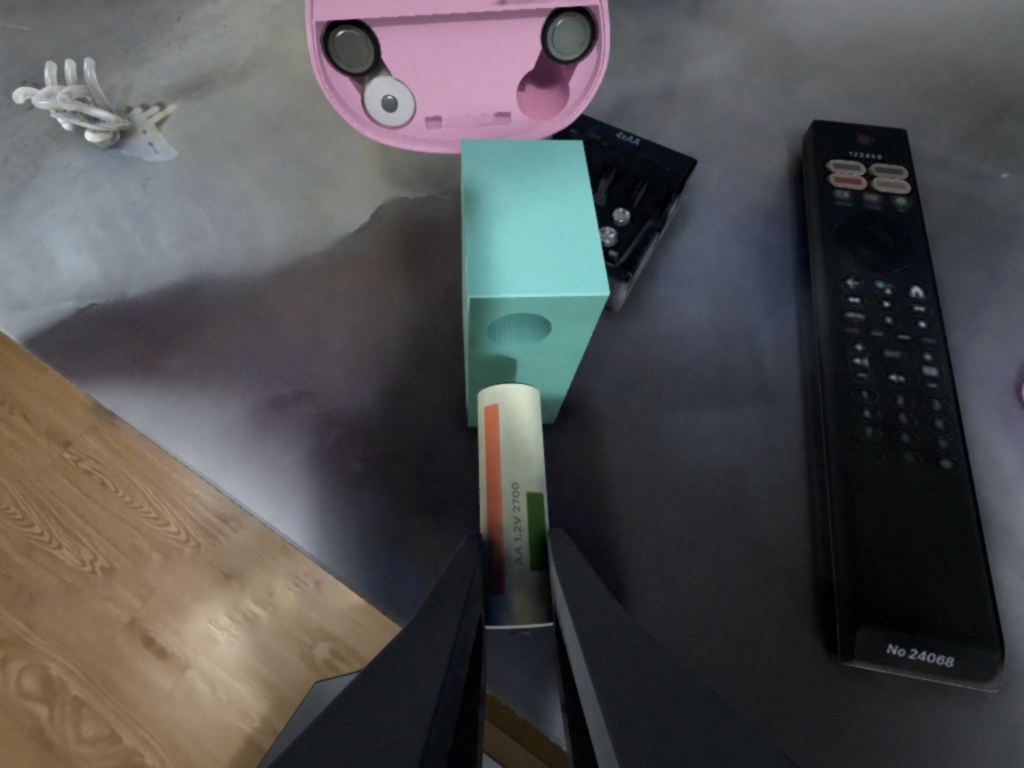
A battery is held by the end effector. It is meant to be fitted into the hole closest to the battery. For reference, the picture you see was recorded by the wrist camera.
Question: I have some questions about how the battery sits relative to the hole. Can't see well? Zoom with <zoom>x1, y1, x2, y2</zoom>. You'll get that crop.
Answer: <zoom>170, 170, 750, 750</zoom>
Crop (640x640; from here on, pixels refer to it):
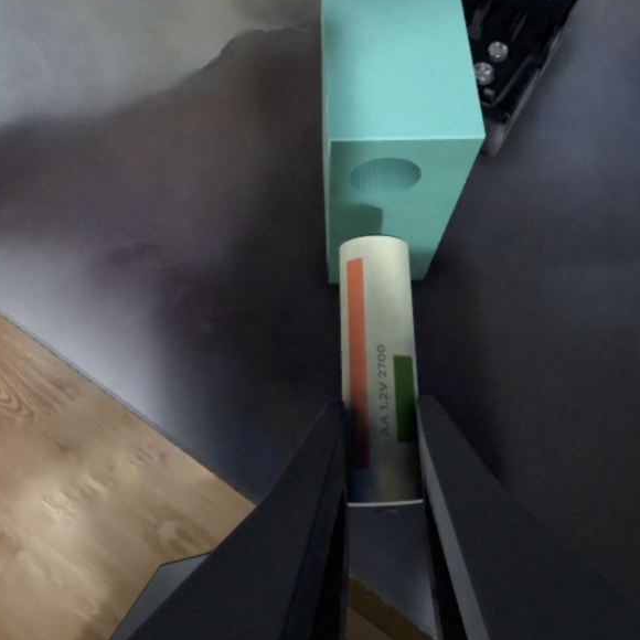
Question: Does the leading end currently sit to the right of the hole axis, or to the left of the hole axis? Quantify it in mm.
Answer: 4 mm left
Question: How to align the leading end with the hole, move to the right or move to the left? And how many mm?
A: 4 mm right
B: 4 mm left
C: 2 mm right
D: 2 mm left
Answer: A
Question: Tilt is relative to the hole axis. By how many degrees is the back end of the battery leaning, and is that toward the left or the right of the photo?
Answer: 2°, toward the left.
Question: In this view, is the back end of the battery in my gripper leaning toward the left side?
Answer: Yes
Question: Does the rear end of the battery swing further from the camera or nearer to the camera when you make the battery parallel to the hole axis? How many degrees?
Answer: 3 degrees nearer
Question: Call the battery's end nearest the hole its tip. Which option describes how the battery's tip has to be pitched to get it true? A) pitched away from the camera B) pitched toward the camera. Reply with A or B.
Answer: A
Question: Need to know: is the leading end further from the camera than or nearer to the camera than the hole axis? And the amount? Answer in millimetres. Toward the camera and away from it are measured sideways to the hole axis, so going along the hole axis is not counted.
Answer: 12 mm nearer
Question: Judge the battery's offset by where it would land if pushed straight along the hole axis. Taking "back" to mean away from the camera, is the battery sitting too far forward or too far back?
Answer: too far forward
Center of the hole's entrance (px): (385, 177)
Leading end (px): (373, 244)
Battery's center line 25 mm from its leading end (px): (379, 367)
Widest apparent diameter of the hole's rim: 73 px
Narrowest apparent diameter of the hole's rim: 37 px
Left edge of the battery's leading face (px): (339, 246)
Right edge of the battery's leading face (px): (407, 243)
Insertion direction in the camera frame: [-0.07, -0.91, 0.41]
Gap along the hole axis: 23 mm
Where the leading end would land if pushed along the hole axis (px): (366, 151)
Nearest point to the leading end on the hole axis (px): (393, 265)
